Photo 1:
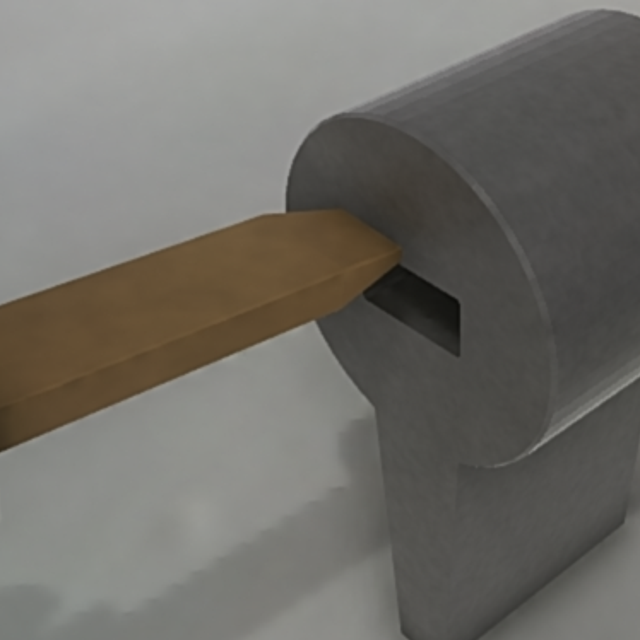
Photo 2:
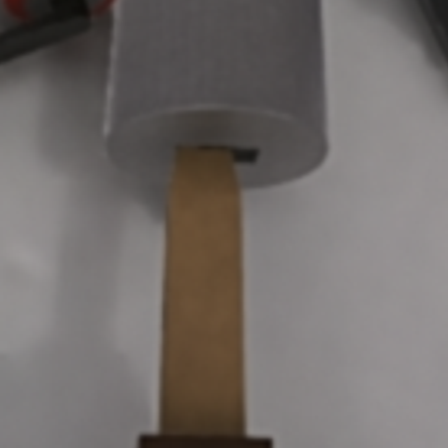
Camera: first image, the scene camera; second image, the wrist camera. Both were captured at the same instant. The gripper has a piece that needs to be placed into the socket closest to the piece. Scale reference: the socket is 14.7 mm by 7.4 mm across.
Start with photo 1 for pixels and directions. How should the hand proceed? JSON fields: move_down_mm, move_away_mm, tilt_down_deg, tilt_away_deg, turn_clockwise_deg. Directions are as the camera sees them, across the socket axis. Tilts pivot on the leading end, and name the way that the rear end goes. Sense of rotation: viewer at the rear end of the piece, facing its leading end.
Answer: {"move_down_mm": 7.6, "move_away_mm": 3.2, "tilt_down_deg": 5, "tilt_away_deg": 5, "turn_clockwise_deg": -3}
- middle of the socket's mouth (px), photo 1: (409, 299)
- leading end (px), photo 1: (372, 234)
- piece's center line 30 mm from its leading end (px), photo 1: (106, 336)
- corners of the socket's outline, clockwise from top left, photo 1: (360, 240), (460, 301), (460, 359), (363, 297)
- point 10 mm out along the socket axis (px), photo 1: (334, 341)
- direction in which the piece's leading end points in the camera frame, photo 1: [0.62, -0.34, 0.70]
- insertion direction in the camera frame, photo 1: [0.64, -0.43, 0.64]
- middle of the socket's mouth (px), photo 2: (216, 154)
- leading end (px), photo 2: (203, 149)
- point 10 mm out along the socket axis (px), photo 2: (215, 209)
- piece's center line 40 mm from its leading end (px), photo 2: (201, 402)
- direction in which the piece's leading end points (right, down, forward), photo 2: [0.00, -0.79, 0.61]
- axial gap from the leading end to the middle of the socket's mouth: 2 mm
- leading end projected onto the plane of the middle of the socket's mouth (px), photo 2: (204, 137)
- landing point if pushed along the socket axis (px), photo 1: (388, 225)
